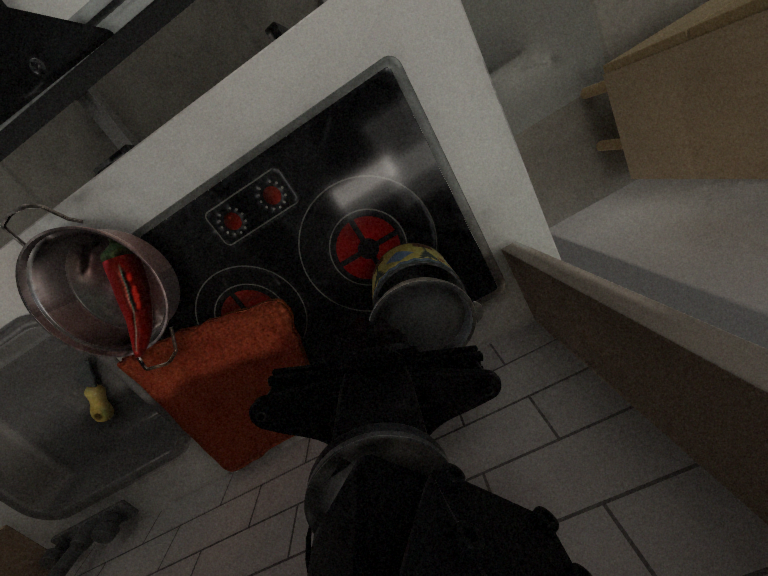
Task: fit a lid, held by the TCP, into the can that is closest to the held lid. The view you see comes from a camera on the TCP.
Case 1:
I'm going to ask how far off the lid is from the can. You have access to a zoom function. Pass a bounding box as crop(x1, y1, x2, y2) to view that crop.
crop(310, 240, 490, 420)
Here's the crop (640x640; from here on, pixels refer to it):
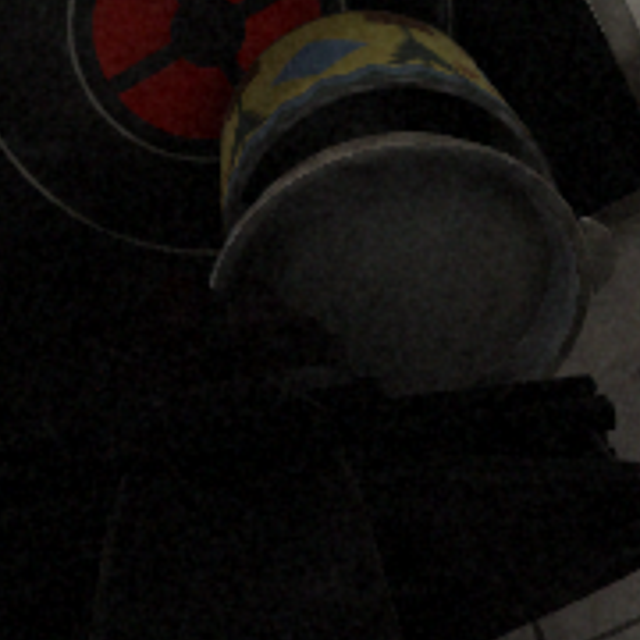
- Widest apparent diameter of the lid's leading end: 334 px
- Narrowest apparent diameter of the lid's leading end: 267 px
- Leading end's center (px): [390, 278]
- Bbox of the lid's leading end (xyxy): [225, 131, 555, 404]
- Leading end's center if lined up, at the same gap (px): [404, 271]
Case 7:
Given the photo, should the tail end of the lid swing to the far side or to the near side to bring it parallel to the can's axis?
Near side
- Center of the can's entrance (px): [393, 240]
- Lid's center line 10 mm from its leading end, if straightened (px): [399, 305]
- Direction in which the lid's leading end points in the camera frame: [-0.07, -0.50, 0.86]
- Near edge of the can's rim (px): [344, 97]
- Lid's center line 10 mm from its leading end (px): [401, 313]
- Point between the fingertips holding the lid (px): [226, 334]
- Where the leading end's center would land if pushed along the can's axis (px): [380, 247]
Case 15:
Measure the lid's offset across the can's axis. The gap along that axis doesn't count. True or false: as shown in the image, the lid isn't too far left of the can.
False
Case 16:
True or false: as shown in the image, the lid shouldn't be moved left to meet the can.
True
